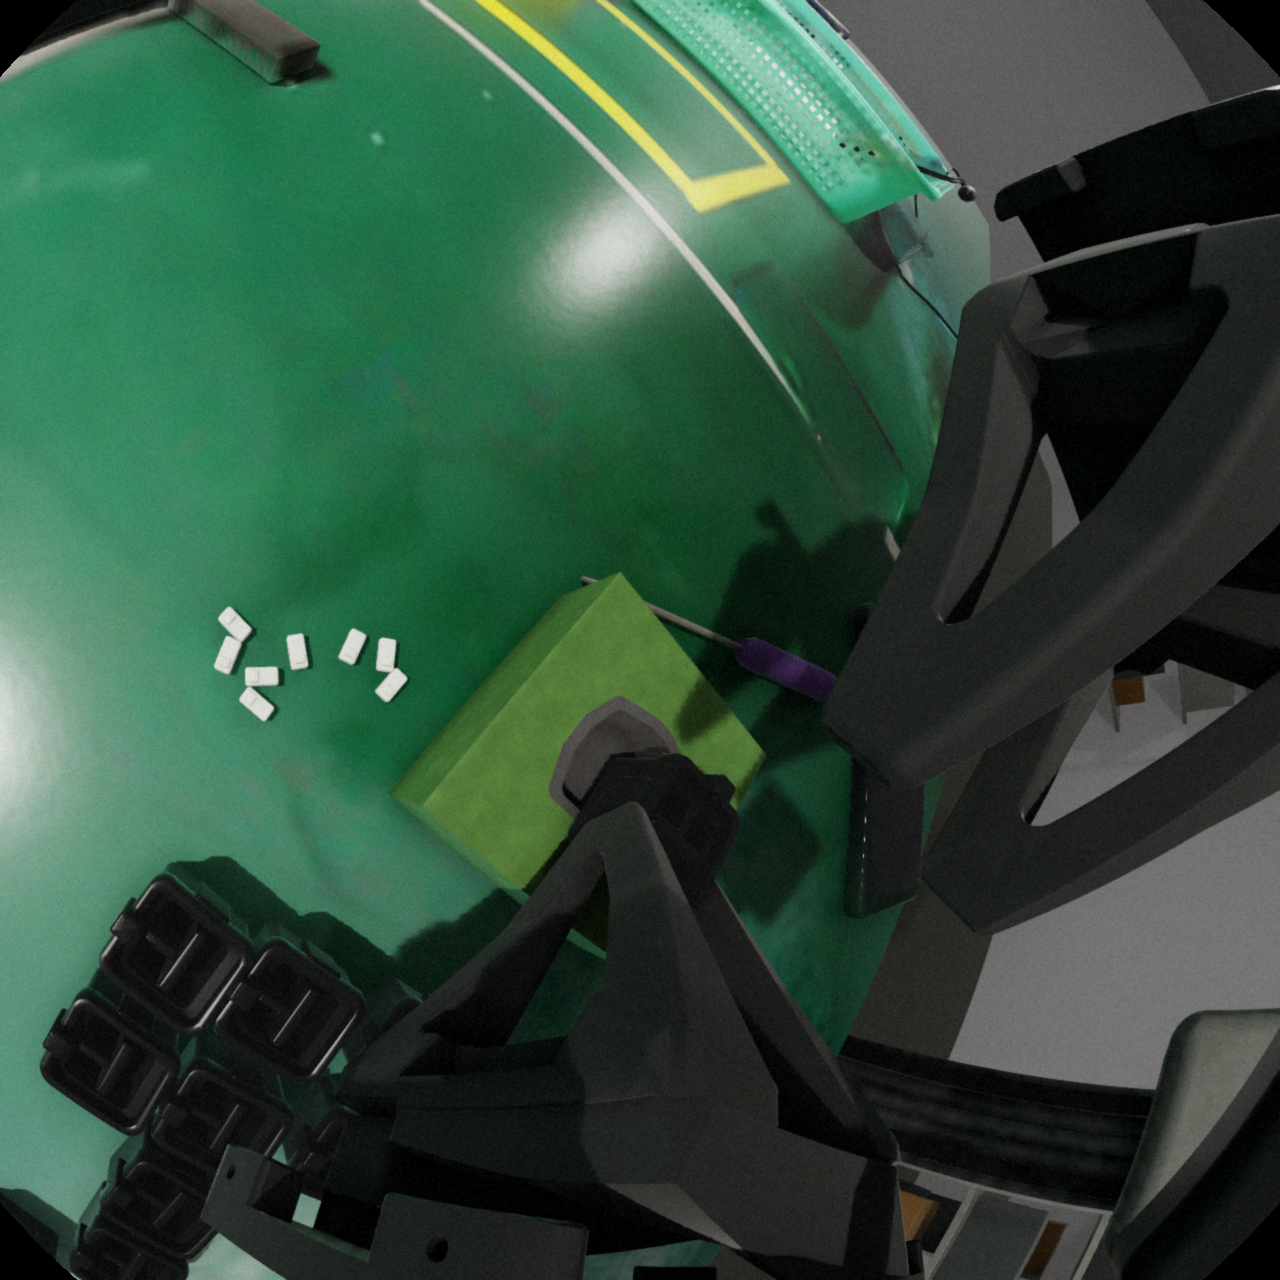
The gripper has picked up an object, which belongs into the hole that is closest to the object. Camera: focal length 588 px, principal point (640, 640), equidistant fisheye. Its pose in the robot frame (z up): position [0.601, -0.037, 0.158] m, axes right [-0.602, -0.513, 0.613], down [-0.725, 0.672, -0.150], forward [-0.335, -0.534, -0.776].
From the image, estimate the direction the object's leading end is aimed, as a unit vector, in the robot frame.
[0.05, 0.04, -1.00]
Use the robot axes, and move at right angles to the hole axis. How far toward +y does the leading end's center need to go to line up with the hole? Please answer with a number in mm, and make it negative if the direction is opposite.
-9.9
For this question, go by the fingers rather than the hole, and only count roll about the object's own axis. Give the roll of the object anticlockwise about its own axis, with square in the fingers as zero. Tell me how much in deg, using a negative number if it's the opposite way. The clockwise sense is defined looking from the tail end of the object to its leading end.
2
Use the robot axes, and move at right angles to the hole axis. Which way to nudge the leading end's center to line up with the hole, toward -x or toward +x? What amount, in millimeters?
+x, 5.2 mm
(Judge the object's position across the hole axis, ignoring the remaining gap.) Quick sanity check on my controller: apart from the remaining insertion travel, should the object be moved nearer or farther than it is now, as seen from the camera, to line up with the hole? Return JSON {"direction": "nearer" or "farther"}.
{"direction": "farther"}
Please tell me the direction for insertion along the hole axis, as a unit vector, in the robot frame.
[0.00, 0.00, -1.00]
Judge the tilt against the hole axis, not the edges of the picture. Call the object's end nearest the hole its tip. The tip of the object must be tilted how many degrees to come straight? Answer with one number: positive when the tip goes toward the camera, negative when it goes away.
-4°
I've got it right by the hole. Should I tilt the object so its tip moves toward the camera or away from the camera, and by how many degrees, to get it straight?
Tip away from the camera, 4°
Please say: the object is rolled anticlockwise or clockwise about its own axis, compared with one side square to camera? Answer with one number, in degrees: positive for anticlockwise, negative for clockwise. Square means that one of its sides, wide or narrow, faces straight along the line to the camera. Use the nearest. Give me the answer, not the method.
-28
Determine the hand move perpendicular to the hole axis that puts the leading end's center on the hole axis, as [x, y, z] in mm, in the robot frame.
[5.2, -9.9, 0.0]
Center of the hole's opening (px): (626, 783)
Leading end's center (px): (622, 825)
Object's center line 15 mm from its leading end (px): (663, 831)
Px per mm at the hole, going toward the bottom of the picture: 3.8
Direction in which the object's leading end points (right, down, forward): [-0.66, 0.14, 0.73]
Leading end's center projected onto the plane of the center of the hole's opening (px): (618, 824)
